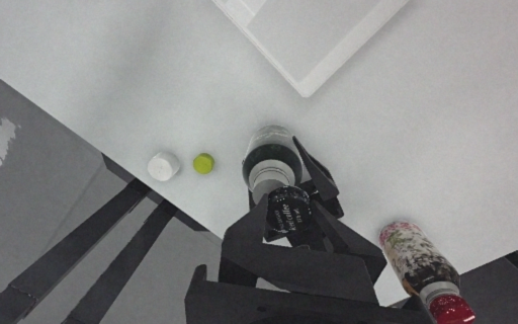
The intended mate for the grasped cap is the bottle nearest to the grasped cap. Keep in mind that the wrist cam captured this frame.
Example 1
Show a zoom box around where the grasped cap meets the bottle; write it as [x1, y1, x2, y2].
[250, 160, 360, 270]
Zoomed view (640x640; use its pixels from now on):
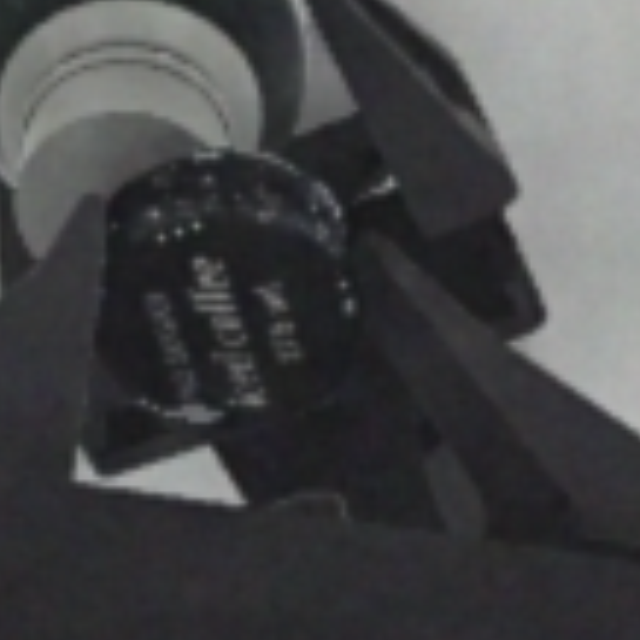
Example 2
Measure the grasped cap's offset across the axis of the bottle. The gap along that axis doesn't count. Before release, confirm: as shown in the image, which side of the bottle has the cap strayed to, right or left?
Right
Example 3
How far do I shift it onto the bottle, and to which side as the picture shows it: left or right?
14 mm to the left
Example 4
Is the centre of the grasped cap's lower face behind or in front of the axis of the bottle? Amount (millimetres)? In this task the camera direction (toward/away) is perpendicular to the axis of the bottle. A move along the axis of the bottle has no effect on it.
Behind, 5 mm
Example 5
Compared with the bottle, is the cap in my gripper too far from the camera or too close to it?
It's too far from the camera.
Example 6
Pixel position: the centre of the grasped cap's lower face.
(217, 250)
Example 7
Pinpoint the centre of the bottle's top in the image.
(123, 208)
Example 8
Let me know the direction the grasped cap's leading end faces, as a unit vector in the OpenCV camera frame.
[0.06, -0.45, 0.89]
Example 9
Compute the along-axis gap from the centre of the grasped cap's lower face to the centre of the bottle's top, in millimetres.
4 mm
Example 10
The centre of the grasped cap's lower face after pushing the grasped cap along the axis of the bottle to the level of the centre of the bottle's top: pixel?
(216, 234)
